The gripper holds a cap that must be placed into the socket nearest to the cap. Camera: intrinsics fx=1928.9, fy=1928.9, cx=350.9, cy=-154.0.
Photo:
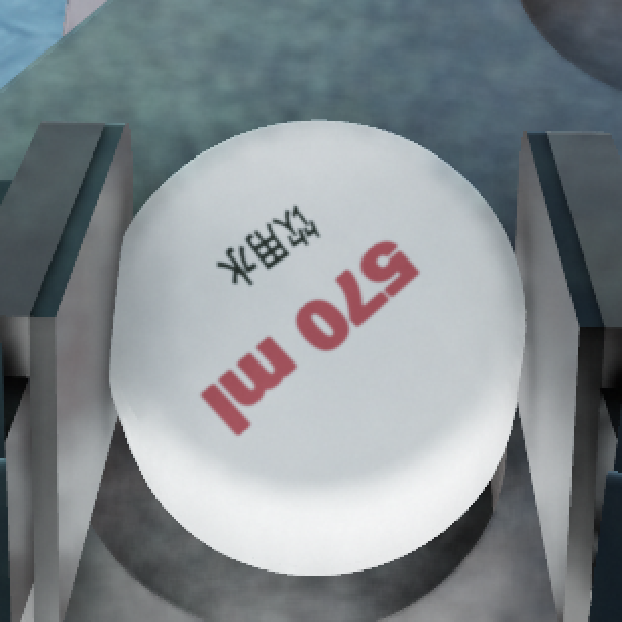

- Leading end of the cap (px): (320, 382)
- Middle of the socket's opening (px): (289, 428)
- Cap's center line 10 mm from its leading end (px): (314, 337)
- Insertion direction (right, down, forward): [-0.07, 0.74, 0.66]
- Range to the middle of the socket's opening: 17.1 cm
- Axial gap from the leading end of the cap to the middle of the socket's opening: 6 mm
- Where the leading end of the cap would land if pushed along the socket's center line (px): (316, 420)
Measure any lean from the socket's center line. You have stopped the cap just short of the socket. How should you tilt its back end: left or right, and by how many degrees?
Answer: Right, 5°
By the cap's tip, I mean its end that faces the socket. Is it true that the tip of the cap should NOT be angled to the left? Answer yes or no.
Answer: no
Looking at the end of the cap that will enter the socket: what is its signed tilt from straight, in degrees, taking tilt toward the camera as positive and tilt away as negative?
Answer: -13°
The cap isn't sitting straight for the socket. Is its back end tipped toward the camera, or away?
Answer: Toward
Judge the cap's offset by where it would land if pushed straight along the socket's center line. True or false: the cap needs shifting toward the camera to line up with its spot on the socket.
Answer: True
